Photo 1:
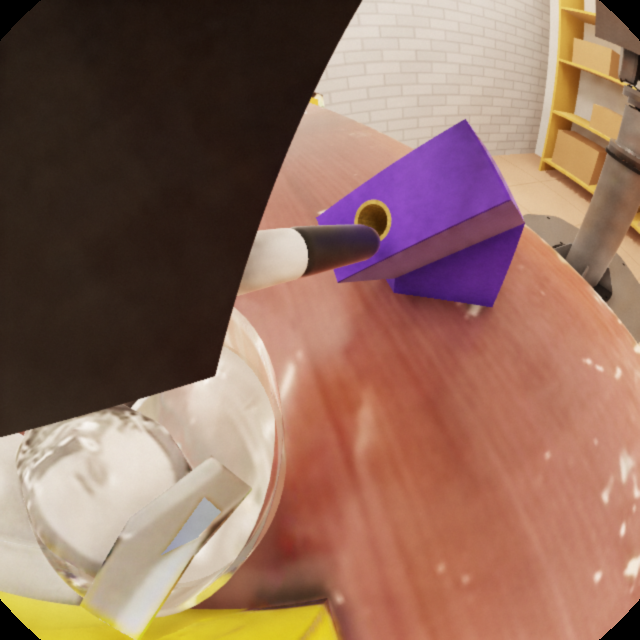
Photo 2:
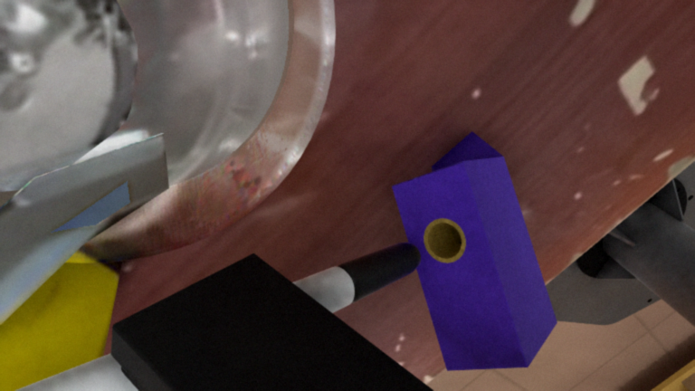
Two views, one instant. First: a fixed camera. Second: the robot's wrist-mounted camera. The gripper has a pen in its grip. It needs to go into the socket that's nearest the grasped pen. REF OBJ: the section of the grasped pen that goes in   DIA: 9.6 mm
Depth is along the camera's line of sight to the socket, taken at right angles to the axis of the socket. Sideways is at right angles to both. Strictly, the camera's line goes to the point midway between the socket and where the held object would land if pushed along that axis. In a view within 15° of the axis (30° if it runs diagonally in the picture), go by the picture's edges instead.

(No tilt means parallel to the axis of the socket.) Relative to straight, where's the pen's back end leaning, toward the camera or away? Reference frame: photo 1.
It's leaning toward the camera.

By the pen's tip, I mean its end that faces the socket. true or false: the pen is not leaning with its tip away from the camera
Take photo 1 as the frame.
false

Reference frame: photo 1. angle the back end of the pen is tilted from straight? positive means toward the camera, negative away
+6°

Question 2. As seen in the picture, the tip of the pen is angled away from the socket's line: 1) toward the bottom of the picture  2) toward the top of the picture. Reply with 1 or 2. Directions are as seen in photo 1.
2

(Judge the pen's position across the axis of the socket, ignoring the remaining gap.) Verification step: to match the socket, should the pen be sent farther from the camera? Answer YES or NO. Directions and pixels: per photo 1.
YES

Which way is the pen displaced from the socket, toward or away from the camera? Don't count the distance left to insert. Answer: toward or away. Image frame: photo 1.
toward

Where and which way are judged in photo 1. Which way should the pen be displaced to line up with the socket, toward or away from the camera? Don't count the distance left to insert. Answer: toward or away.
away

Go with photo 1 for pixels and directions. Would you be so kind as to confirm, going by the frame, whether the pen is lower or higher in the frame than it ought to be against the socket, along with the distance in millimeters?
Lower, 5.6 mm
